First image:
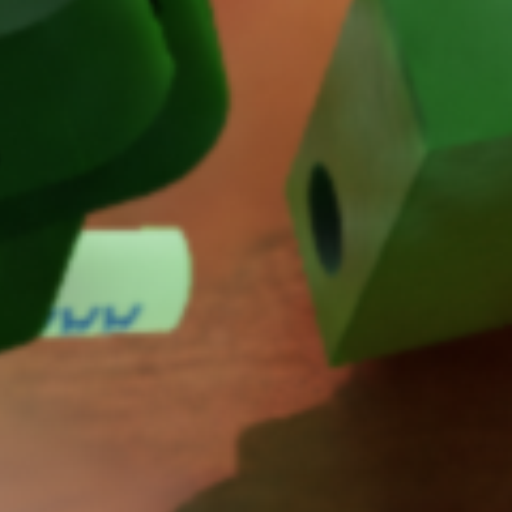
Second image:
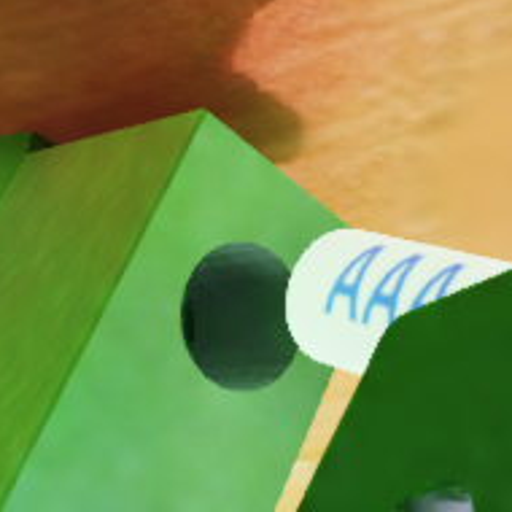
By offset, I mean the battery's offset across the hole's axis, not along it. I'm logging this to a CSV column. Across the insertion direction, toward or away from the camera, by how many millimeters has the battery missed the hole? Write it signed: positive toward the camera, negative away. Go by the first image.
3.1

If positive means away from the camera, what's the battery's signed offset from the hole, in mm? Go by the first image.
-3.1 mm

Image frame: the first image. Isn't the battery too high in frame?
No

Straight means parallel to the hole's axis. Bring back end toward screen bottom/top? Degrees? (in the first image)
Toward screen bottom, 9.4°

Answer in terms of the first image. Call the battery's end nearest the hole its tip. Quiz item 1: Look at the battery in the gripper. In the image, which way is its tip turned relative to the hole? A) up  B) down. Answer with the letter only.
B

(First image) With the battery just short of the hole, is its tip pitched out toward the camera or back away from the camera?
Back away from the camera
